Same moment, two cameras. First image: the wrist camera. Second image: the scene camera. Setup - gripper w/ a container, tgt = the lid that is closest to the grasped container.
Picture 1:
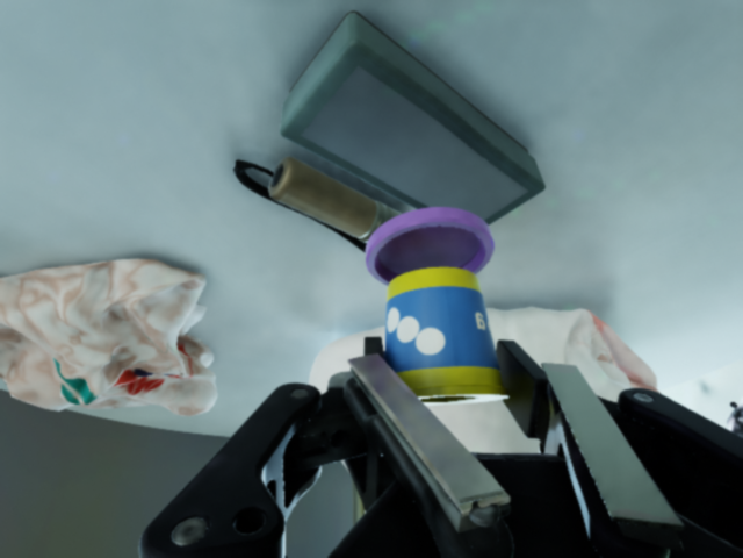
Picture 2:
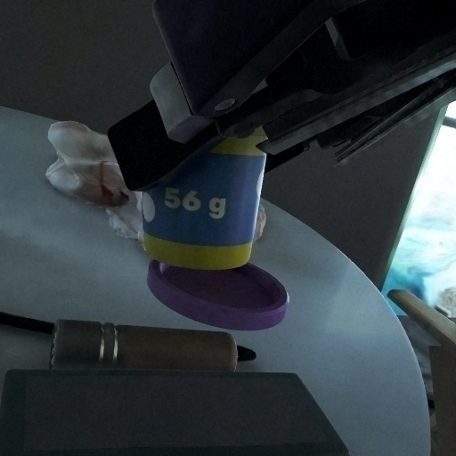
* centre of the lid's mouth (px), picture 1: (429, 260)
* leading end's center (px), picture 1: (431, 283)
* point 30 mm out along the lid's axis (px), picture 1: (438, 328)
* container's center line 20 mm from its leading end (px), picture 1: (436, 330)
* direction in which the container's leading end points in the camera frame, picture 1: [-0.03, -0.93, 0.36]
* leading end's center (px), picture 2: (197, 254)
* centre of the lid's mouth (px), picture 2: (221, 277)
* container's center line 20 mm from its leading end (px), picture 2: (202, 199)
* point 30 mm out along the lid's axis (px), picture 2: (242, 197)
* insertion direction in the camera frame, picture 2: [-0.25, 0.93, 0.28]
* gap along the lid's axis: 5 mm
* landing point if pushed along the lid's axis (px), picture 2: (194, 267)
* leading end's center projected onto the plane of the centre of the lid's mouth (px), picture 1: (430, 274)
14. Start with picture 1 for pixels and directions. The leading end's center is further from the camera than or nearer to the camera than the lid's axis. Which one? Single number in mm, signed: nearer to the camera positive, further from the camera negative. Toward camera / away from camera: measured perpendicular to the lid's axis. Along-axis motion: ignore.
-11
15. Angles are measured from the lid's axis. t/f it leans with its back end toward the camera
false
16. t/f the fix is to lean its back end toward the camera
true
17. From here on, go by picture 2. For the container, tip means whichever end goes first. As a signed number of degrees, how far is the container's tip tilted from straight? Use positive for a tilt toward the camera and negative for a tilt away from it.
+5°
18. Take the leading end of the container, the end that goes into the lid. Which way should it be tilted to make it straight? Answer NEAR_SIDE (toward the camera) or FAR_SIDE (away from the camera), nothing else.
FAR_SIDE
